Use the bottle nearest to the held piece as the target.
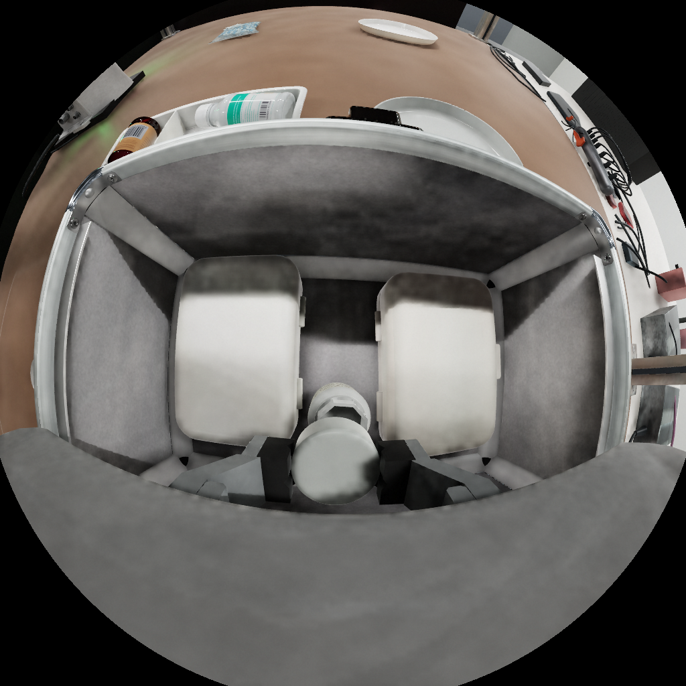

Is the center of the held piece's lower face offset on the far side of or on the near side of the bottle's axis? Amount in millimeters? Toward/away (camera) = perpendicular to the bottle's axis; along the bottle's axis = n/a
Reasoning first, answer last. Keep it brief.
Leading end at (334, 453), bottle at (342, 427)
Gap along the axis ≈ 19.6 mm
Pushed straight on, it lands at (332, 438)
Its miss has a component of 8.4 px to the far side
Scale that way ≈ 2.1 px/mm
Offset = 8.4 / 2.1 = 4.0 mm
Answer: Far side, 4.0 mm
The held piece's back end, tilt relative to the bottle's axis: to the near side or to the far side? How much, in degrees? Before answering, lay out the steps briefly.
Leading end at (334, 453)
10 mm back along its center line: (335, 465)
If it were straight, that would be at (335, 463)
The difference has a component of 1.9 px to the far side
At about 2.63 px/mm, that's 1.9 / 2.63 = 0.7 mm
Its back end leans asin(0.7 / 10) = 4° that way, so its leading end points to the near side
Answer: Far side, 4 degrees
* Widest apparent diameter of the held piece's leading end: 78 px
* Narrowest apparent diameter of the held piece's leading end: 69 px
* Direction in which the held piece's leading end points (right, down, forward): [-0.07, 0.00, 1.00]
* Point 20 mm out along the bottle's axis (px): (345, 441)
